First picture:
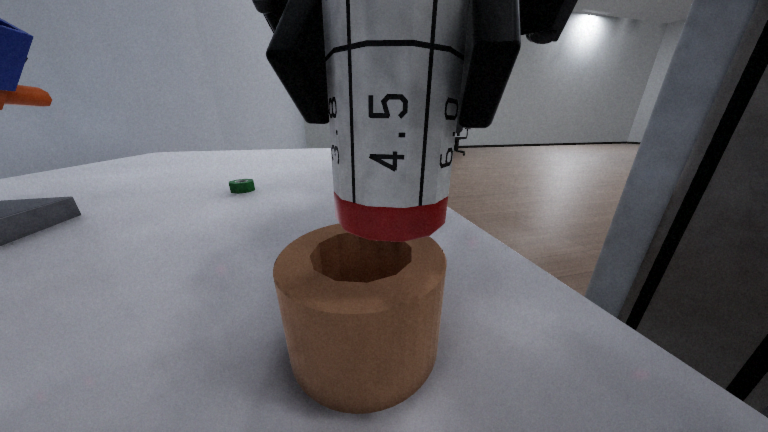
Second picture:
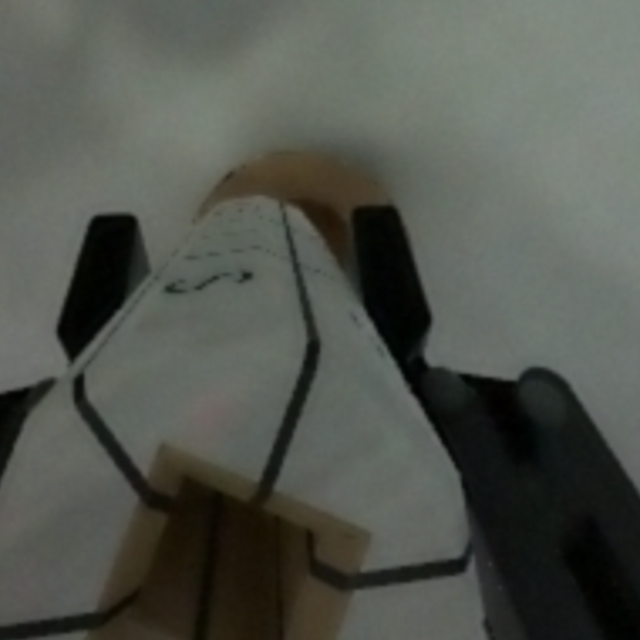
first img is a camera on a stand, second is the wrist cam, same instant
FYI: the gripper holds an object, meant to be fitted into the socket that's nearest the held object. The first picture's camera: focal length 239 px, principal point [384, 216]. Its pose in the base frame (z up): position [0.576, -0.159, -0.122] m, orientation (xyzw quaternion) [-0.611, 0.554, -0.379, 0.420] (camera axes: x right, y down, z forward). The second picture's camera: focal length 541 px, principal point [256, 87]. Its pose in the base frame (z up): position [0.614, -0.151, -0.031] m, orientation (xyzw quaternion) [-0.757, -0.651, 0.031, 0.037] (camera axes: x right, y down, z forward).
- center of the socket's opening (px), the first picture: [362, 251]
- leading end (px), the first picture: [390, 219]
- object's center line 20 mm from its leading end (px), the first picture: [391, 148]
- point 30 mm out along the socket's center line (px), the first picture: [358, 161]
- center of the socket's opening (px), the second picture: [299, 269]
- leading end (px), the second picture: [254, 264]
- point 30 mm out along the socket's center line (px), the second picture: [312, 308]
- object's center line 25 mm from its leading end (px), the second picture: [251, 299]
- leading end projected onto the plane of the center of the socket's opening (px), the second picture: [254, 250]
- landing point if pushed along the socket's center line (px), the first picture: [389, 262]
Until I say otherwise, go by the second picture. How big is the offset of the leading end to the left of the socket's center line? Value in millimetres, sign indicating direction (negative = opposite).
10.6
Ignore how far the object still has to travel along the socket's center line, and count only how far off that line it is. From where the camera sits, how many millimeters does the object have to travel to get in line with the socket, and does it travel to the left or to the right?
10.6 mm, to the right
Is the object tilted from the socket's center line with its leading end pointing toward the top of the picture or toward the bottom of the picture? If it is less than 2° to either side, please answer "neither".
neither
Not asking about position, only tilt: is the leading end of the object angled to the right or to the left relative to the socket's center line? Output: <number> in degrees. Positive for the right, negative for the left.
1.1
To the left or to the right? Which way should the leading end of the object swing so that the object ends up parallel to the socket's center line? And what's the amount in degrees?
1.1° left
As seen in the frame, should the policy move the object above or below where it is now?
Below
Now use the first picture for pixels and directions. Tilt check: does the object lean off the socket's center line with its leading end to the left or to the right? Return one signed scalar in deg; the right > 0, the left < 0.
-1.0
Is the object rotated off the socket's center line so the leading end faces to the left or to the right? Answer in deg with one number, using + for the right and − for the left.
-1.0
